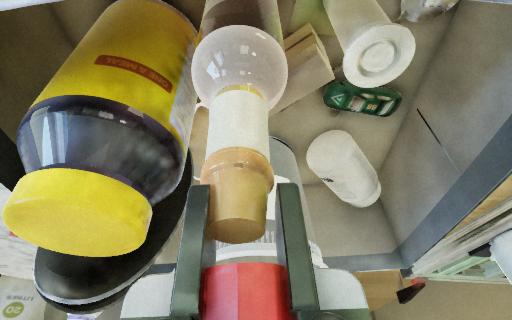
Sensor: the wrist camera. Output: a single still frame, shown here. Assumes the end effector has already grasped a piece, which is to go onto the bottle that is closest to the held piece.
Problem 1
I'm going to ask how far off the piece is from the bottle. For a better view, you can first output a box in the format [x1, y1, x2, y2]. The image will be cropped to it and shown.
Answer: [150, 150, 320, 320]
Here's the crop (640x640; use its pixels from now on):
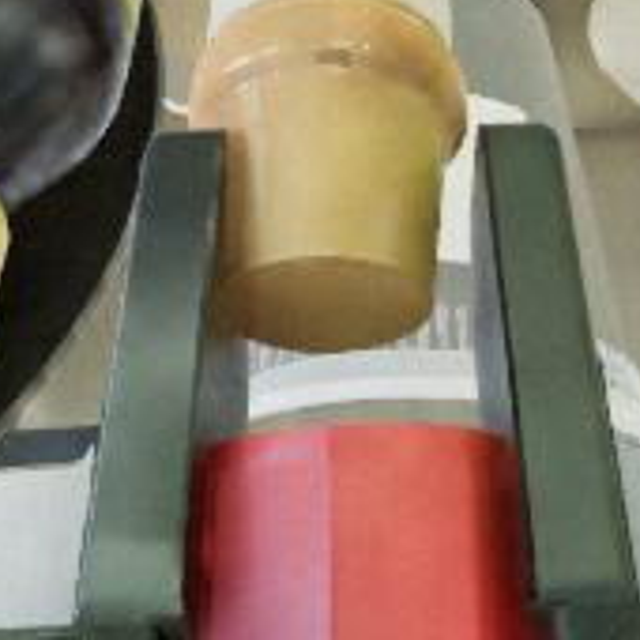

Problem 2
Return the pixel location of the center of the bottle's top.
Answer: [324, 309]

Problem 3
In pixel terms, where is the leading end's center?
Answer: [359, 452]

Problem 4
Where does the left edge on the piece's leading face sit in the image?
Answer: [202, 456]

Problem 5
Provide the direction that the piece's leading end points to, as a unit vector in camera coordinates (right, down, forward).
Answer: [-0.03, -0.86, 0.51]

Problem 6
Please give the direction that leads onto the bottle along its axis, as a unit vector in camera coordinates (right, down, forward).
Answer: [-0.02, -0.77, 0.64]

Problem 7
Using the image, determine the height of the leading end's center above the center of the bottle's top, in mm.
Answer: 12 mm

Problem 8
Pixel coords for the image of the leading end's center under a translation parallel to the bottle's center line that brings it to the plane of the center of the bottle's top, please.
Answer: [360, 311]

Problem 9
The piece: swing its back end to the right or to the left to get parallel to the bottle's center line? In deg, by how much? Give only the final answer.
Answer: Left, 1°

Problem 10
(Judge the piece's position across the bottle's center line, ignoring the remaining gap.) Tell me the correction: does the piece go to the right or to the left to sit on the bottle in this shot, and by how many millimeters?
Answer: To the left, 3 millimeters

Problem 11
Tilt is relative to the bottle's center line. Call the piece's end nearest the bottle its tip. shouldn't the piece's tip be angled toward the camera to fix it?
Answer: no

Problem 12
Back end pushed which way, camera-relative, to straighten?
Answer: Toward the camera.
